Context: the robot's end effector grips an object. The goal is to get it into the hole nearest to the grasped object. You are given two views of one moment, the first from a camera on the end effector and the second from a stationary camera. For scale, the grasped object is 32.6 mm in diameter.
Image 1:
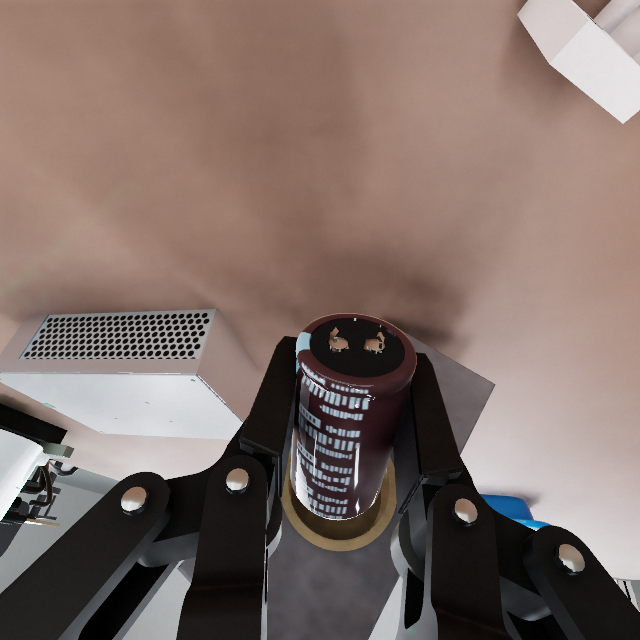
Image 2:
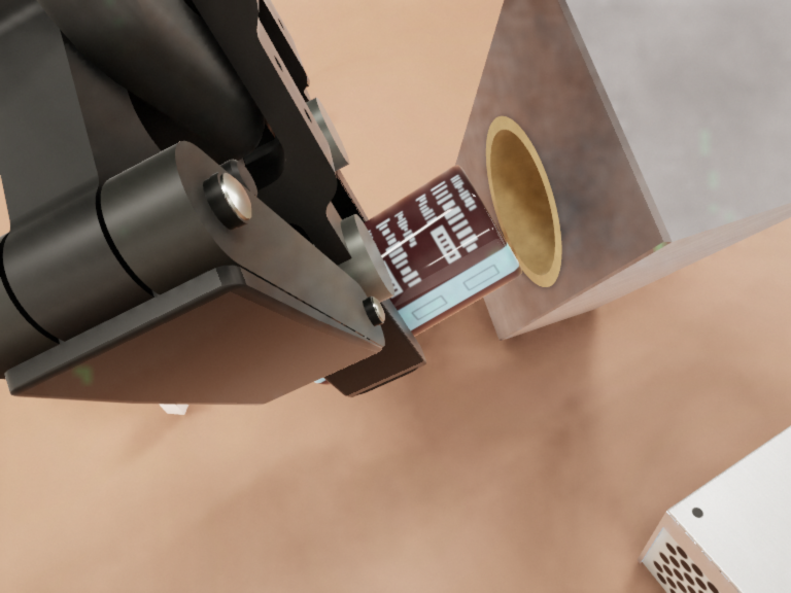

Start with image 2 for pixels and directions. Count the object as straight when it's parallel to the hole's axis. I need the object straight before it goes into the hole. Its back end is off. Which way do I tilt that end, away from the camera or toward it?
Toward the camera.

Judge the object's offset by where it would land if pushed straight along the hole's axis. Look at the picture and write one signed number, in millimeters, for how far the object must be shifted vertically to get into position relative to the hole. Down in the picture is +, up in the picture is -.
-1.2 mm

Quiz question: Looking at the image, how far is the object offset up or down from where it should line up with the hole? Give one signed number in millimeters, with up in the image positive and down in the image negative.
-1.2 mm

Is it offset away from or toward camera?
Toward

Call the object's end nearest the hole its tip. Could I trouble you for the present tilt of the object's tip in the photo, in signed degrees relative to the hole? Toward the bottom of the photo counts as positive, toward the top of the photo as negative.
-14°
